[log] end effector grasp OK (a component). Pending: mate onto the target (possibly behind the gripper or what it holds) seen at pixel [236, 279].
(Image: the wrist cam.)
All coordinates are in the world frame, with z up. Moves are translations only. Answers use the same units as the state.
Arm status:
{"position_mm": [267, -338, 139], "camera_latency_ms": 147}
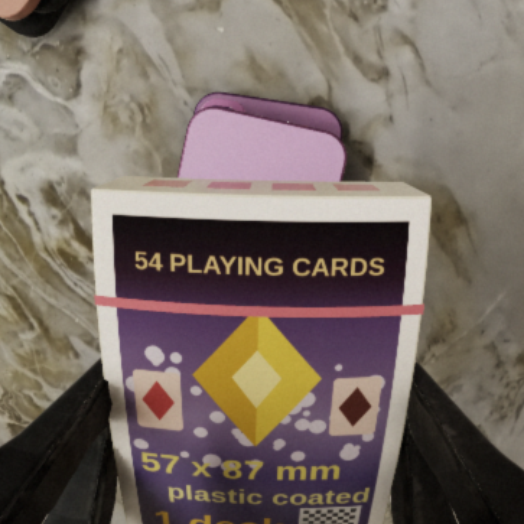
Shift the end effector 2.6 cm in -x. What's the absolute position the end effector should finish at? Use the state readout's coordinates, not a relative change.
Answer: [241, -338, 139]
